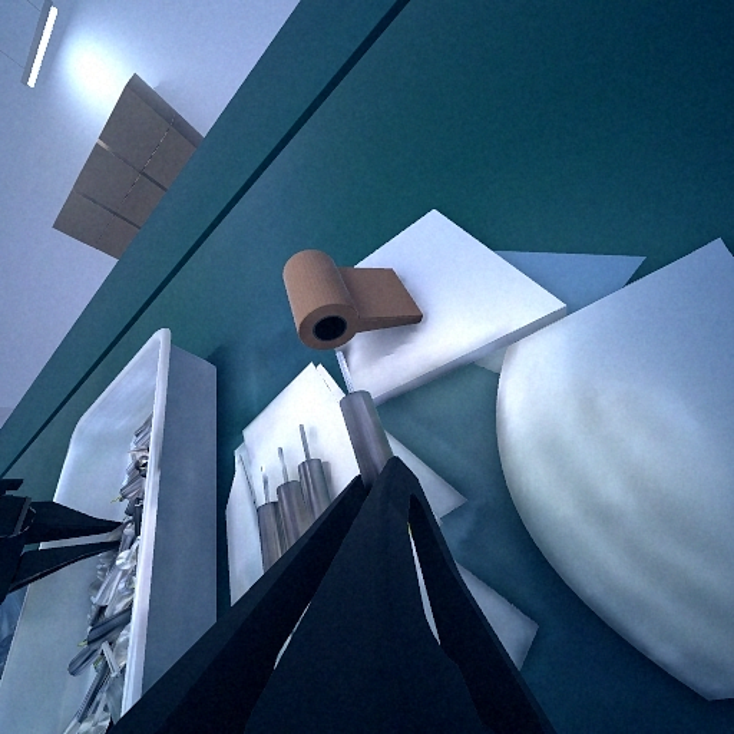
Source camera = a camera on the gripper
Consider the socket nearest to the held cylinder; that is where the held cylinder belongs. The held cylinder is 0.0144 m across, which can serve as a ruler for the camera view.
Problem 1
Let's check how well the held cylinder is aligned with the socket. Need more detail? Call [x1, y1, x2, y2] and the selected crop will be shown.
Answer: [240, 280, 420, 460]
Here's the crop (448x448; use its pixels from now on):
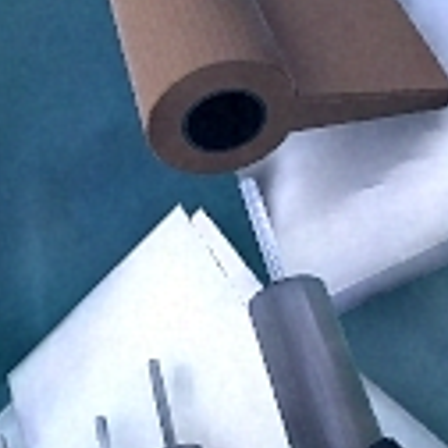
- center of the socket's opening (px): [225, 122]
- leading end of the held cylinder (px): [247, 182]
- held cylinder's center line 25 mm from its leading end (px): [283, 288]
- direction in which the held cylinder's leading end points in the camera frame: [-0.32, -0.79, 0.52]
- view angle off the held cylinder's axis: 54 degrees
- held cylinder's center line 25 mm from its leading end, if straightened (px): [284, 285]
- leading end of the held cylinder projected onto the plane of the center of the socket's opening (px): [227, 129]
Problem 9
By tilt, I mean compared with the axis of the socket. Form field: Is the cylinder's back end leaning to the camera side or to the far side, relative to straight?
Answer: The back end leans 2° to the far side.
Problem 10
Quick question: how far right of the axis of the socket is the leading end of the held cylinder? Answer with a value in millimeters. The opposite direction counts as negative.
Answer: 0
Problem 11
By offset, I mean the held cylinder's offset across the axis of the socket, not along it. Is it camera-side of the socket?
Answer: No.
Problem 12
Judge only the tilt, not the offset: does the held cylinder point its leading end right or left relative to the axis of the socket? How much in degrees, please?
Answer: 1 degree right
